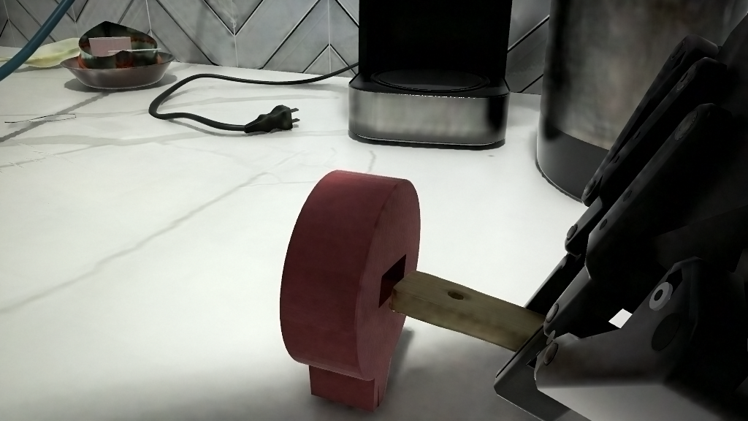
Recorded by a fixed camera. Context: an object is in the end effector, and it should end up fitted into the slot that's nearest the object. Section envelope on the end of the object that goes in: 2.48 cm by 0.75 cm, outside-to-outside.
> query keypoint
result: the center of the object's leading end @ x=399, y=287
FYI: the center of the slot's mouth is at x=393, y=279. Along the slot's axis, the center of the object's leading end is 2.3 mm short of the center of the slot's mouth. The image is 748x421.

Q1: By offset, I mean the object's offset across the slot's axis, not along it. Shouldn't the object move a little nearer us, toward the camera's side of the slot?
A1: Yes

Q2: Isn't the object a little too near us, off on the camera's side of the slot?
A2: No

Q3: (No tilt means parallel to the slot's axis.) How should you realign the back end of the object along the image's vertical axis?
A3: Tilt it up

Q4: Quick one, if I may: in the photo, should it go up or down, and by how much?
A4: Up, 2 mm

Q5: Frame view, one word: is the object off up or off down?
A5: down

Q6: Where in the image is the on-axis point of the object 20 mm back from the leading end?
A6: x=455, y=305

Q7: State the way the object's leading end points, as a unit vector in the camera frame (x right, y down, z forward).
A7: [-0.91, -0.26, 0.31]

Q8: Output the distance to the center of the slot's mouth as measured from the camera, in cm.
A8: 19.0 cm

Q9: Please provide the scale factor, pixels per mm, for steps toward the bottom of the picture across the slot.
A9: 2.9

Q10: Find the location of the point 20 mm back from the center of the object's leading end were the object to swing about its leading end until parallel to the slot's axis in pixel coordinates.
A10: x=456, y=299

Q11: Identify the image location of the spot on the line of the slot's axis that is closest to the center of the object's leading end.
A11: x=399, y=280

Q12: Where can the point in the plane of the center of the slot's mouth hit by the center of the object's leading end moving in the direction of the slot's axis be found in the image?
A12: x=393, y=286
